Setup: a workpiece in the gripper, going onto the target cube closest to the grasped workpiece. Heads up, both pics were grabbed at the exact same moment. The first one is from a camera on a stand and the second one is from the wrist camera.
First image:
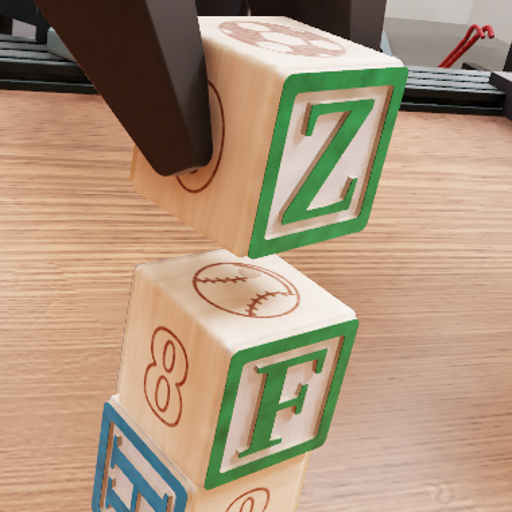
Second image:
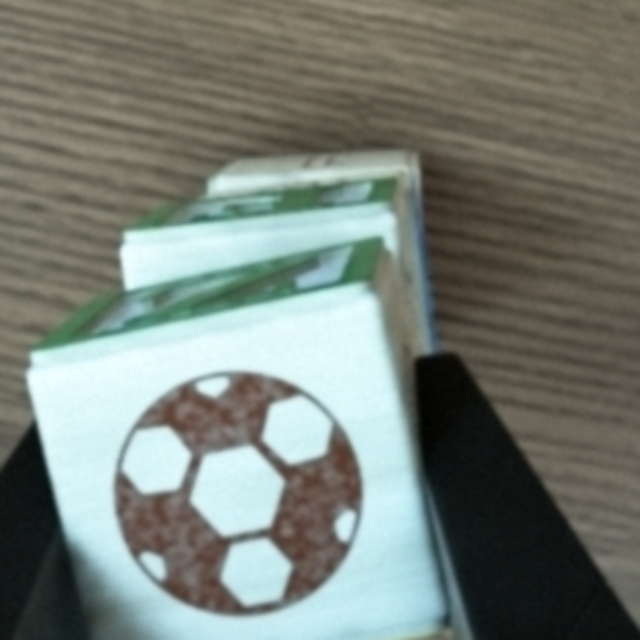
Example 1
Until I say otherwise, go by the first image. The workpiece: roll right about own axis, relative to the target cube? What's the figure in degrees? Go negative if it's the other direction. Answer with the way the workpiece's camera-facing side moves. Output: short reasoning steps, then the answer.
Across its leading end, its midline runs from (191, 177) to (309, 247)
Matched to the target cube, that would run from (197, 176) to (303, 248)
So it's rolled about 6° right
Answer: 6

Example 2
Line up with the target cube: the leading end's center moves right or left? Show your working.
Leading end at (247, 210), target cube at (247, 288)
Gap along the axis ≈ 14.0 mm
Pushed straight on, it lands at (233, 280)
Its miss has a component of 14.3 px left
Scale that way ≈ 5.64 px/mm
Offset = 14.3 / 5.64 = 2.5 mm
Answer: Right

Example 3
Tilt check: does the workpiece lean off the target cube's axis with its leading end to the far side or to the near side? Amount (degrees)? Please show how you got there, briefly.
Leading end at (247, 210)
20 mm back along its center line: (270, 97)
If it were straight, that would be at (268, 97)
The difference has a component of 0.5 px to the far side
At about 1.73 px/mm, that's 0.5 / 1.73 = 0.3 mm
Its back end leans asin(0.3 / 20) = 1° that way, so its leading end points to the near side
Answer: Near side, 1°

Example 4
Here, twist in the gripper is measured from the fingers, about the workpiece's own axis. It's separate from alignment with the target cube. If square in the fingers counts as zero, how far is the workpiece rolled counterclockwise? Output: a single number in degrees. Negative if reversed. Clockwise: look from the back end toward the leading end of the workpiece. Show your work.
Across its leading end, its midline runs from (191, 177) to (309, 247)
Square in the fingers, that would run from (197, 176) to (303, 248)
So it's rolled about 5° counterclockwise
Answer: 5

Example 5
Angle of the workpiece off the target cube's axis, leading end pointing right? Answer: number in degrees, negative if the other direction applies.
-1

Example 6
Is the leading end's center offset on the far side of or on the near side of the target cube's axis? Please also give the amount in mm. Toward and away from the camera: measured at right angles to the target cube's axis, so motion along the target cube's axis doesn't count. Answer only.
Far side, 1.7 mm

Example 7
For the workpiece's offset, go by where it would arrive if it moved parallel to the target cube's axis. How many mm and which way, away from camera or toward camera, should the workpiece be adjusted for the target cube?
1.7 mm toward the camera.
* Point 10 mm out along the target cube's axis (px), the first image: (256, 237)
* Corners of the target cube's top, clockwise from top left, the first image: (131, 263), (259, 238), (364, 313), (230, 351)
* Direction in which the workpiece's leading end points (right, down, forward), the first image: [-0.18, 0.88, 0.44]
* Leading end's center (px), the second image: (273, 411)
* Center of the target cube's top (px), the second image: (274, 355)
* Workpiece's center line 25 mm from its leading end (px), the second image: (244, 478)
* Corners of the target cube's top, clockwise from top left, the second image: (115, 232), (397, 198), (431, 477), (152, 509)
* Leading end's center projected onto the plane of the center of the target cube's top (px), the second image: (284, 381)
